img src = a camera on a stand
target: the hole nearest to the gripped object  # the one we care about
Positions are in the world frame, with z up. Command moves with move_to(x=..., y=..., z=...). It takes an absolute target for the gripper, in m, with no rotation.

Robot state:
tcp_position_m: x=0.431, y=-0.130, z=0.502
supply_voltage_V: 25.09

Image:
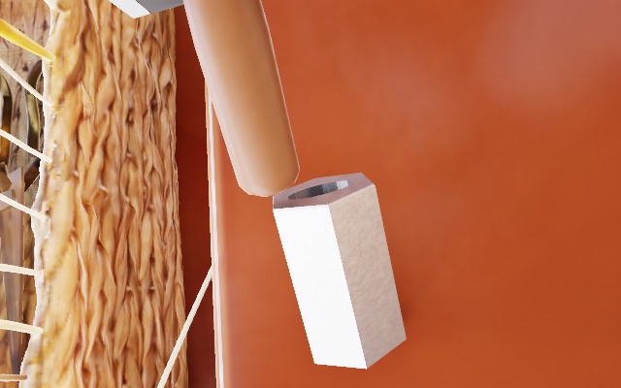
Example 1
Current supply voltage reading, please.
25.09 V
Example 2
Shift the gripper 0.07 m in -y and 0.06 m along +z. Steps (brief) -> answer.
Now at x=0.431, y=-0.130, z=0.502
Move by x=0.000, y=-0.070, z=0.060
x: 0.431 + 0.000 = 0.431
y: -0.130 - 0.070 = -0.200
z: 0.502 + 0.060 = 0.562
Answer: move_to(x=0.431, y=-0.200, z=0.562)
